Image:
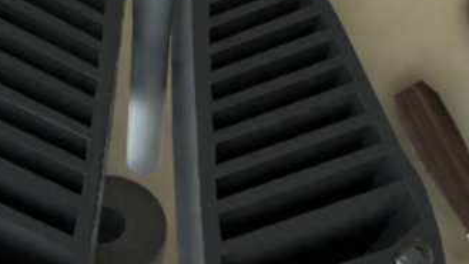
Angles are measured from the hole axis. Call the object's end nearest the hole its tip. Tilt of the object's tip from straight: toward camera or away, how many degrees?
Toward, 3°
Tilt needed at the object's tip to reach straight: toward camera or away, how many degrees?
Away, 3°
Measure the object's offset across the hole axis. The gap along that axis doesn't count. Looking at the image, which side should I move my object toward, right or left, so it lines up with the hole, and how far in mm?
Left, 5 mm
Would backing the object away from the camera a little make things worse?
Yes
